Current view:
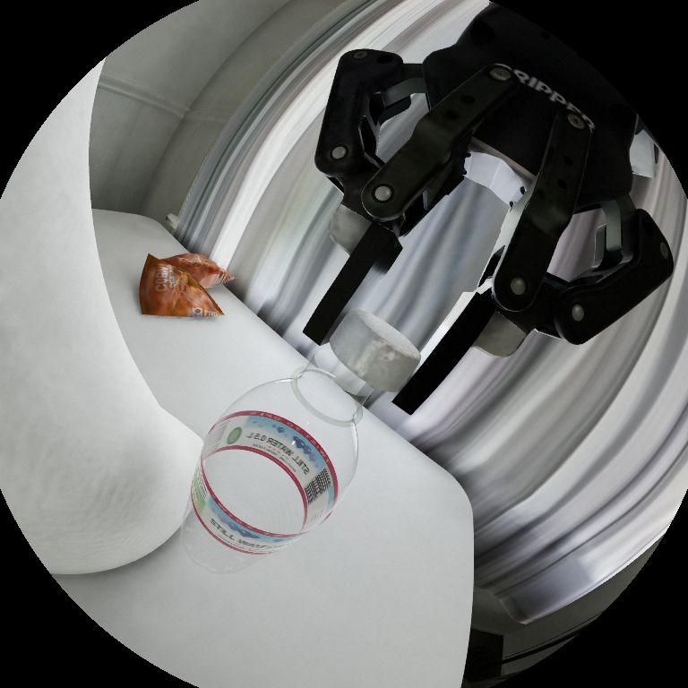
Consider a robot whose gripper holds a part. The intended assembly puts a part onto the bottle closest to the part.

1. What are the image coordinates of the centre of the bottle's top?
(345, 371)
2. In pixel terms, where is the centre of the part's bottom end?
(367, 362)
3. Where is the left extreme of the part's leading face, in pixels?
(331, 336)
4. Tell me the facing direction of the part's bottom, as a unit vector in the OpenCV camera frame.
[-0.53, 0.79, 0.32]
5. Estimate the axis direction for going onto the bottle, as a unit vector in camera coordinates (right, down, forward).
[-0.53, 0.78, 0.34]
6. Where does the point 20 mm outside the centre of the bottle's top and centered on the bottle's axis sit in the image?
(381, 320)
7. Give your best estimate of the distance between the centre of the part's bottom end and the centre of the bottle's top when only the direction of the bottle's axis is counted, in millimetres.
6.0
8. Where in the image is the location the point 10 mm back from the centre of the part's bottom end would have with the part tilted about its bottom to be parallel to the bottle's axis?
(385, 337)
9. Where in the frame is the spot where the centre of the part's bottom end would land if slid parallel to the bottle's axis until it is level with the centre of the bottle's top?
(356, 376)
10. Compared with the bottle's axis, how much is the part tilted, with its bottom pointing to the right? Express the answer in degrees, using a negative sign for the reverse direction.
0.5
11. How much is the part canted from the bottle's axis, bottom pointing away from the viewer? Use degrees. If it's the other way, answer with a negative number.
-0.8
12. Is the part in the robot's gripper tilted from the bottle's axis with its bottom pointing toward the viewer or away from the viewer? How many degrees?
0.8° toward
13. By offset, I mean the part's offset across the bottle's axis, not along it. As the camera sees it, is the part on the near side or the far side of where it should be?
the far side
